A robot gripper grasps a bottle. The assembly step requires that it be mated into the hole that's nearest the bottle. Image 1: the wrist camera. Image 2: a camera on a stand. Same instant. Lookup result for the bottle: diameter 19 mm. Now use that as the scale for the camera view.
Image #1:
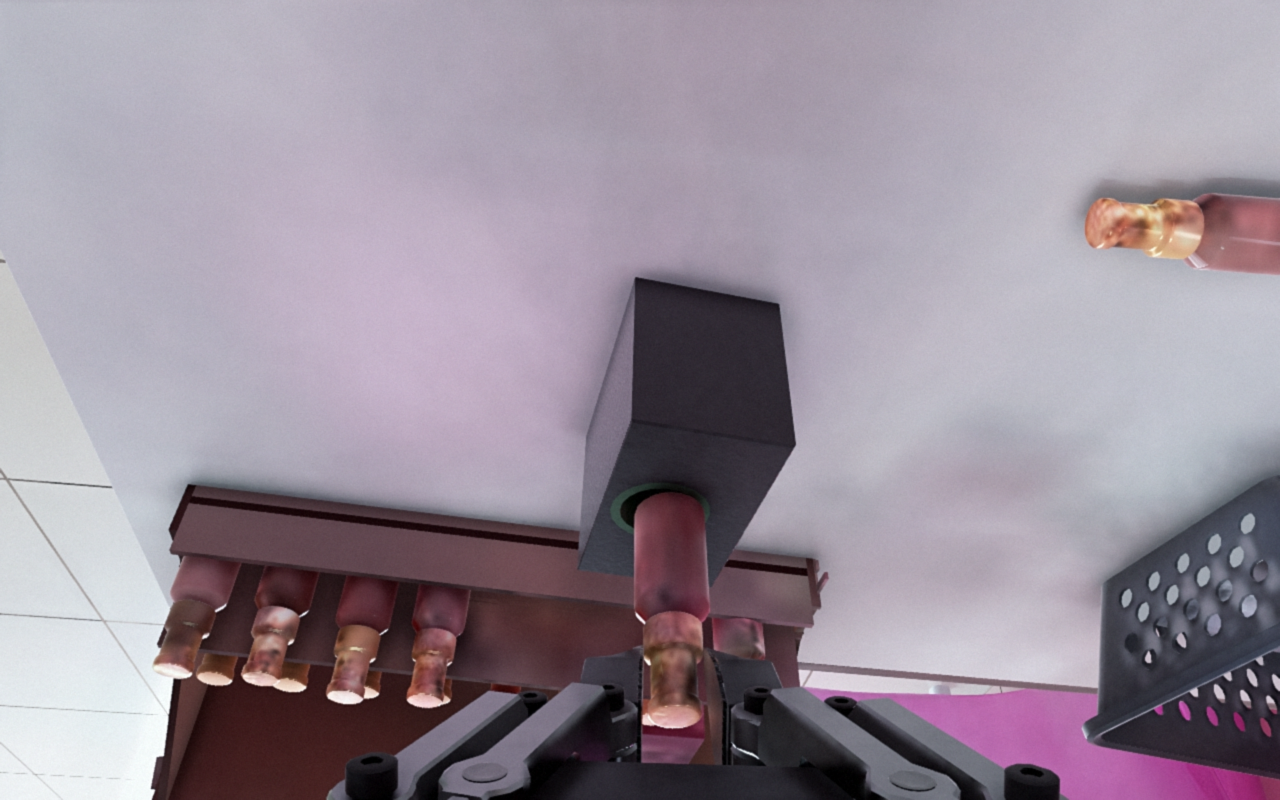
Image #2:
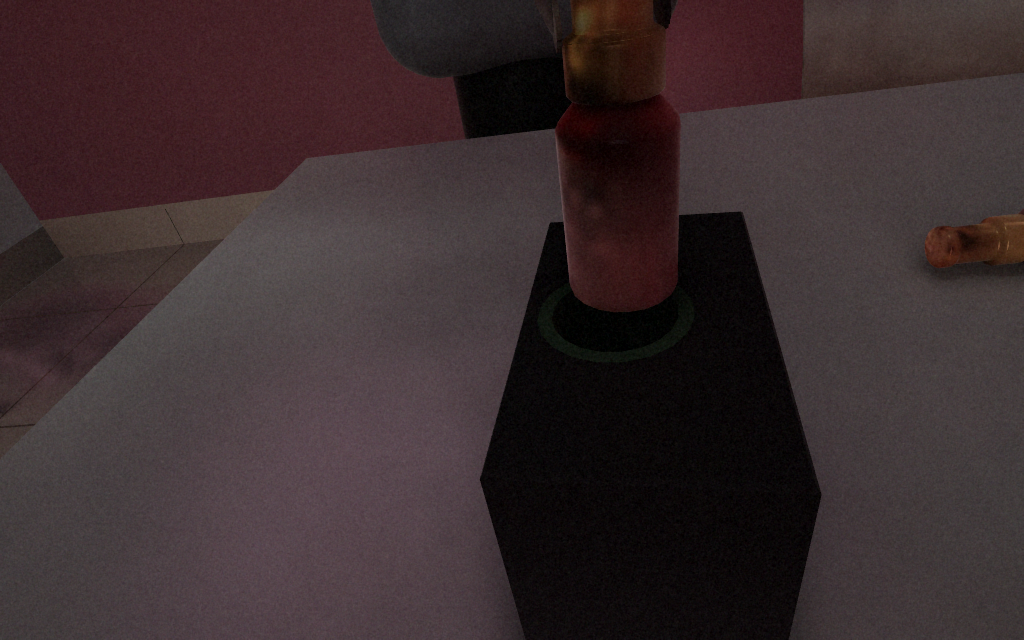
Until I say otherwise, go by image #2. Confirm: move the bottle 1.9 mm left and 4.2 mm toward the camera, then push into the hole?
Yes. It's already straight, so go ahead.
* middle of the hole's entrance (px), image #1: (660, 511)
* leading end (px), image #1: (669, 509)
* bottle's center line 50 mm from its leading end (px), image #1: (675, 684)
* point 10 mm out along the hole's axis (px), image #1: (660, 543)
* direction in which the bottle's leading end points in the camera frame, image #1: [-0.01, -0.74, 0.67]
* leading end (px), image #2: (623, 289)
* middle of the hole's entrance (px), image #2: (614, 312)
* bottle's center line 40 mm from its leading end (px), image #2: (614, 52)
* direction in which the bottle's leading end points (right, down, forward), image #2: [0.14, 0.82, 0.55]
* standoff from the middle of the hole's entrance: 1.9 mm
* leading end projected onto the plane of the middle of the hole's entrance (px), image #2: (623, 297)
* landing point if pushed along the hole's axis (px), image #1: (669, 504)
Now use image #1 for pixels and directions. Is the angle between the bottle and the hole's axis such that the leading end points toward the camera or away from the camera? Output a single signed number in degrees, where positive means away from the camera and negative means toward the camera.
+1
